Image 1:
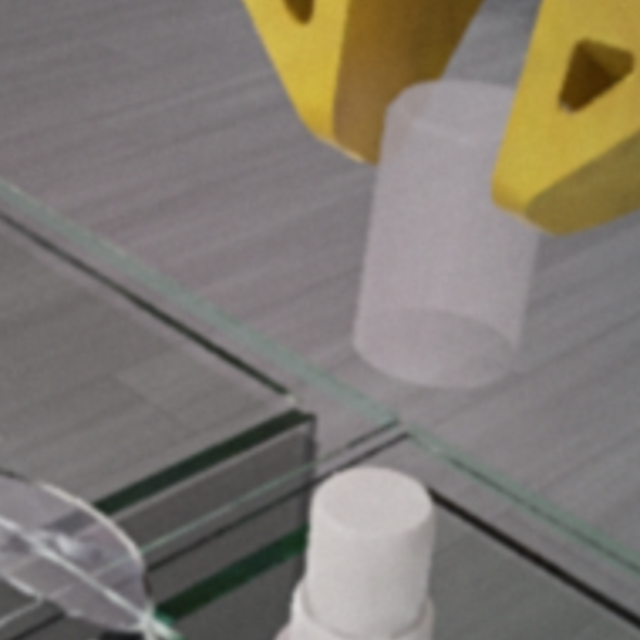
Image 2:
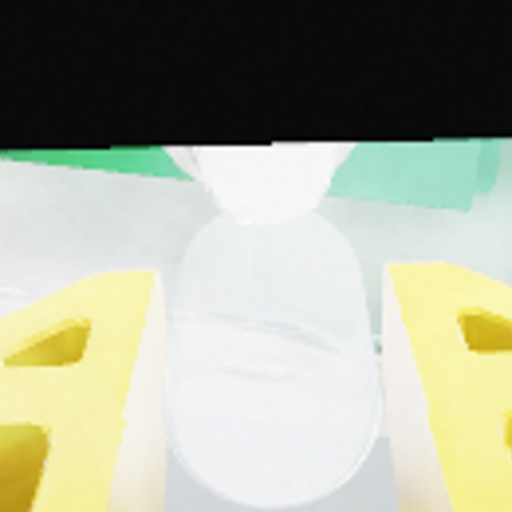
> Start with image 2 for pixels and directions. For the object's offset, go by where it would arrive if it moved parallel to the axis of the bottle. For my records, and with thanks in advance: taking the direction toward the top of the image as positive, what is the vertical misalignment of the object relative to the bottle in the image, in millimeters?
-7.8 mm
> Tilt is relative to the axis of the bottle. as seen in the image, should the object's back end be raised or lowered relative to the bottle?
it should be raised.
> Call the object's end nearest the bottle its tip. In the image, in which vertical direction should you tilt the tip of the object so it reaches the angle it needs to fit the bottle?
Down
